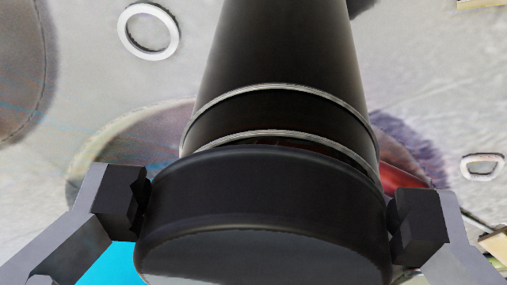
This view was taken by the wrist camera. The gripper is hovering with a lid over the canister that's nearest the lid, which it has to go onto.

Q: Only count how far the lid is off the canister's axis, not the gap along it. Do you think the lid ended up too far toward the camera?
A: Yes

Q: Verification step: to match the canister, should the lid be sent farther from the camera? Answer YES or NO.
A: YES

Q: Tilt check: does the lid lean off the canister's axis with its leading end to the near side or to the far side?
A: near side

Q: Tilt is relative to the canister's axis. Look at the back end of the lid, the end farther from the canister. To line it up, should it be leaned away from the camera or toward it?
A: Toward it

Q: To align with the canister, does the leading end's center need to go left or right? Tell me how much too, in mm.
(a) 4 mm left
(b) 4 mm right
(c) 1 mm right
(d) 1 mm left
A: b
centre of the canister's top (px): (275, 209)
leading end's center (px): (264, 216)
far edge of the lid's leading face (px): (262, 263)
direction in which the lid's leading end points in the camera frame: [0.07, -0.78, 0.63]
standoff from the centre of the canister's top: 8 mm
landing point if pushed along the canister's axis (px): (265, 198)
